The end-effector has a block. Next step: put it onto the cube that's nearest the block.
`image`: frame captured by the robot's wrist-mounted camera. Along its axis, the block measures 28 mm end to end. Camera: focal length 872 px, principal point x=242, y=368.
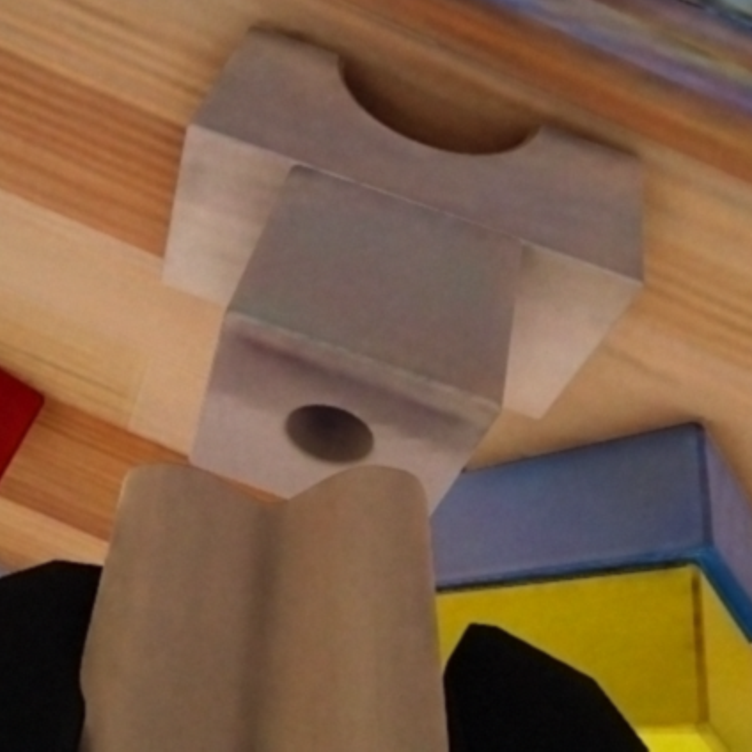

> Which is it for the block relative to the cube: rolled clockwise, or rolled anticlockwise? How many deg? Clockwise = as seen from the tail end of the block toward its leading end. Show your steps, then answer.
Across its leading end, its midline runs from x=142, y=552 to x=424, y=557
Matched to the cube, that would run from x=141, y=527 to x=415, y=580
So it's rolled about 17° anticlockwise
Final answer: anticlockwise, 17°
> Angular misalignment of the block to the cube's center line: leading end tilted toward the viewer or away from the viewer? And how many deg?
away, 6°
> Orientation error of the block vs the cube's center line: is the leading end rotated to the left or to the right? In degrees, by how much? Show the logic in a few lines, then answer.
Leading end at x=280, y=554
10 mm back along its center line: x=273, y=664
If it were straight, that would be at x=246, y=663
The difference has a component of 25.5 px to the right
At about 13.1 px/mm, that's 25.5 / 13.1 = 1.9 mm
Its tail end leans asin(1.9 / 10) = 11° that way, so its leading end points to the left
Final answer: left, 11°
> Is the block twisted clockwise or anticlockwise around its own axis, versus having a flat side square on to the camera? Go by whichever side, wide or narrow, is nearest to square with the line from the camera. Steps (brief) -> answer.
Across its leading end, its midline runs from x=142, y=552 to x=424, y=557
Square to the camera, that would run from x=140, y=543 to x=422, y=565
So it's rolled about 6° anticlockwise
Final answer: anticlockwise
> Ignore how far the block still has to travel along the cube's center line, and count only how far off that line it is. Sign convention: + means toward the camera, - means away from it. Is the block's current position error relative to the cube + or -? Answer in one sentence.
The error is +.
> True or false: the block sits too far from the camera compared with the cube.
False
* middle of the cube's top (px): x=327, y=442
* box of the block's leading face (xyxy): [114, 459, 431, 634]
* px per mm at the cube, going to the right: 8.8
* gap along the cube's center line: 23.7 mm
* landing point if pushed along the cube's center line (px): x=340, y=359
